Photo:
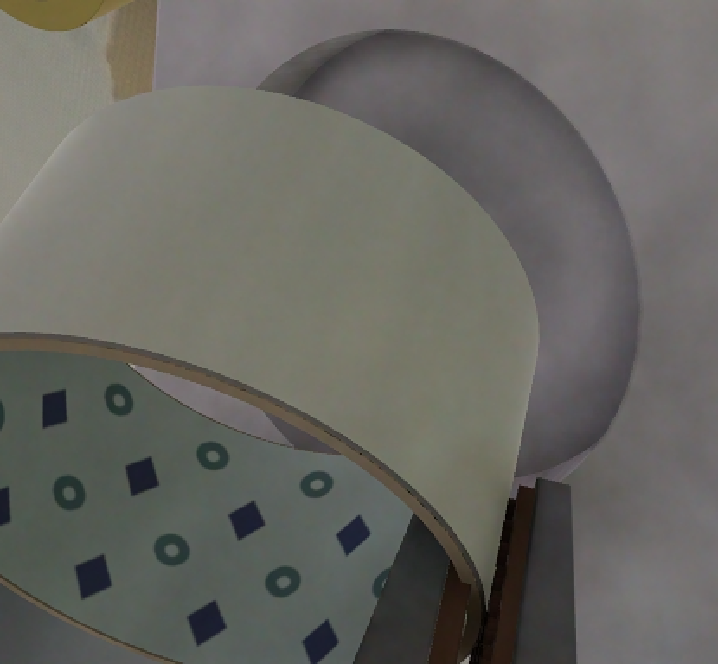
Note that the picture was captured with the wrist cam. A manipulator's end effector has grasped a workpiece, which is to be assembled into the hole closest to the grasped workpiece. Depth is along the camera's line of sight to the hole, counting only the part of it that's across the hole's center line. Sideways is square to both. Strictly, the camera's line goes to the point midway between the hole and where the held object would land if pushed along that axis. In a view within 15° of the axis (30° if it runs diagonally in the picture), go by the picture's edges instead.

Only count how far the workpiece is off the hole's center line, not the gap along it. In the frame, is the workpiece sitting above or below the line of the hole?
Above

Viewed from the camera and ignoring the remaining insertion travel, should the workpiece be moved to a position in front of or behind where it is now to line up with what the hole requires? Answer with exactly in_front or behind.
in_front

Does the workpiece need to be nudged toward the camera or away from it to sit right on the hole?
Toward it

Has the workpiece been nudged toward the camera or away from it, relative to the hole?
Away from it

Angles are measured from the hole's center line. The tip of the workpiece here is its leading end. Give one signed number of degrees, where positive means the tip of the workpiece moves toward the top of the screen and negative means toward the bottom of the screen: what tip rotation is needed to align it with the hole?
-30.4

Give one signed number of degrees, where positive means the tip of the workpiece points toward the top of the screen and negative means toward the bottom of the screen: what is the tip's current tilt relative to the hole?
30.4
